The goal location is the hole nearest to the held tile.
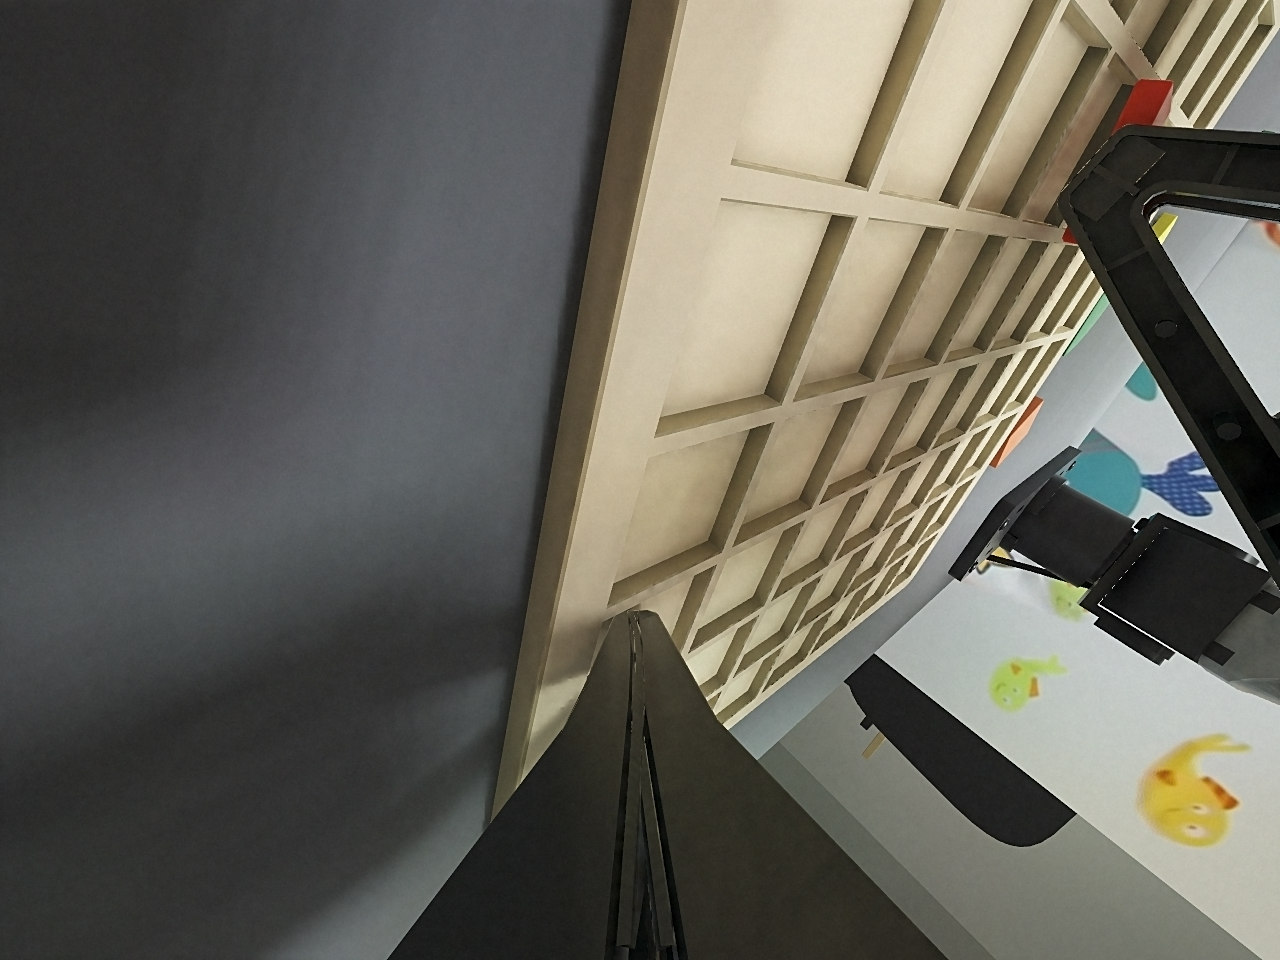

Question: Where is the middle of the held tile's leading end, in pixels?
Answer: (1101,172)
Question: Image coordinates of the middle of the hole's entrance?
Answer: (1082,152)
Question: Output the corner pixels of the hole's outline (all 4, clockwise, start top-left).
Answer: (1115,52), (1141,86), (1058,227), (1022,220)
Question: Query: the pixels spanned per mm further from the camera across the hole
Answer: 1.4
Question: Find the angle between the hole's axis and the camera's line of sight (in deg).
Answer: 75°
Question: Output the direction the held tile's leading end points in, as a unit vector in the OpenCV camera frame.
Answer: [-0.75, -0.42, 0.51]
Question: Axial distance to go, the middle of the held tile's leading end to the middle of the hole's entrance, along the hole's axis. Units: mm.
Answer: 5.2 mm
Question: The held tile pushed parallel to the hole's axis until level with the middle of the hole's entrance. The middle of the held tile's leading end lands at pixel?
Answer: (1072,165)
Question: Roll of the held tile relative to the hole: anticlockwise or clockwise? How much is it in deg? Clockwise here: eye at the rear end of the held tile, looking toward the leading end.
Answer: clockwise, 1°
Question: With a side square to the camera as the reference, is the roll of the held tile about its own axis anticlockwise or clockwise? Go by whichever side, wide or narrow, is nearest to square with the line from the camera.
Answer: clockwise
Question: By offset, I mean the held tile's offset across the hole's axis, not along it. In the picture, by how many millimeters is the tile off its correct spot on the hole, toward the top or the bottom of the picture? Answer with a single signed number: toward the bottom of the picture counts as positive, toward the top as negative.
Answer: +2.3 mm
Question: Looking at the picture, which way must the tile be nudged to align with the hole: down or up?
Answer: Up
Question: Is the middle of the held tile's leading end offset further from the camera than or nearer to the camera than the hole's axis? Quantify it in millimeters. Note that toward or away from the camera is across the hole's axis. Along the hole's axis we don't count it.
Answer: nearer, 1.9 mm
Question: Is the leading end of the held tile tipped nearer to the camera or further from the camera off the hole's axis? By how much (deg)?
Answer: nearer, 7°
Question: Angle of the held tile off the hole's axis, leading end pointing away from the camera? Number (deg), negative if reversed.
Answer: -7
